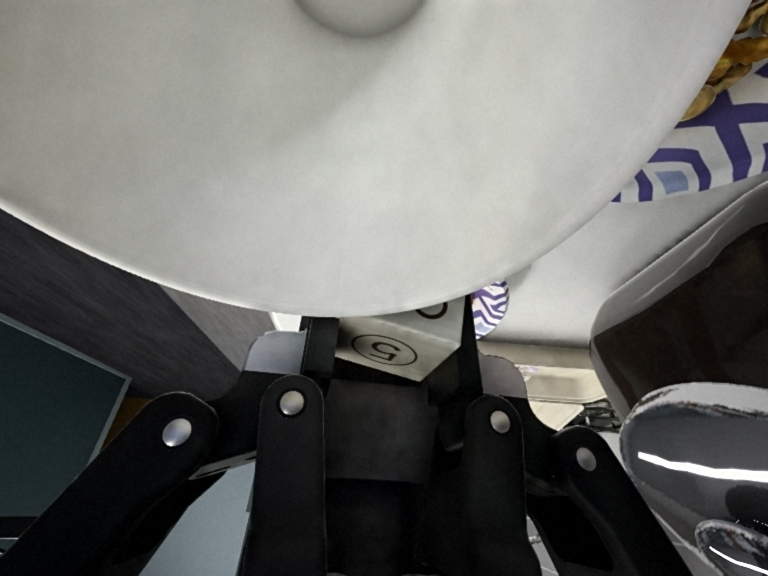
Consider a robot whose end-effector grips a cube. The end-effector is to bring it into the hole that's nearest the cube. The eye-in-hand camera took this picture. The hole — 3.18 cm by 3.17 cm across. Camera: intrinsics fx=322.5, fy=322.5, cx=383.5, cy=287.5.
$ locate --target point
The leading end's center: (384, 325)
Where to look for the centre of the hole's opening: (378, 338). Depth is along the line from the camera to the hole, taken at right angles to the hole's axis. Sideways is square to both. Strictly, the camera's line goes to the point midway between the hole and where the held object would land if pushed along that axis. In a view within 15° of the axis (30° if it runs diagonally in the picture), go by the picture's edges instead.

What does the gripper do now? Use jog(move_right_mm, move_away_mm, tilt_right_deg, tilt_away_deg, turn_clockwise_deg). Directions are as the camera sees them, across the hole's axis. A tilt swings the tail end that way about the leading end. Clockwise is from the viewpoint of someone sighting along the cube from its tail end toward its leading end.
jog(0.3, -0.1, 0, 0, -10)
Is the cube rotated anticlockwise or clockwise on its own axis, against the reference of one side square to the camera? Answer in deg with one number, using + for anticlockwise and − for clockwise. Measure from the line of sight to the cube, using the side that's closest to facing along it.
12
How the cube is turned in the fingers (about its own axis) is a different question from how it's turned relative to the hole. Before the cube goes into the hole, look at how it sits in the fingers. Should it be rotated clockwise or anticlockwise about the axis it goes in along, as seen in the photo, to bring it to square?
It should be rotated anticlockwise.
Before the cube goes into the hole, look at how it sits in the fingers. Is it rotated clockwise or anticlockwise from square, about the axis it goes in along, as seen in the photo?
It's rotated clockwise from square.
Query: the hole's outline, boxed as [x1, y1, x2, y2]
[327, 294, 422, 388]
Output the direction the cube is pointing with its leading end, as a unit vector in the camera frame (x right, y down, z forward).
[-0.21, 0.51, 0.83]
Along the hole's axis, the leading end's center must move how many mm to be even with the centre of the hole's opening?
10.9 mm
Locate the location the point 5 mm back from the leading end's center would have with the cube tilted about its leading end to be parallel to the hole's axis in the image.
(387, 318)
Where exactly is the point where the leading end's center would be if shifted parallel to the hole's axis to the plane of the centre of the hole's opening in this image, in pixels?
(377, 337)
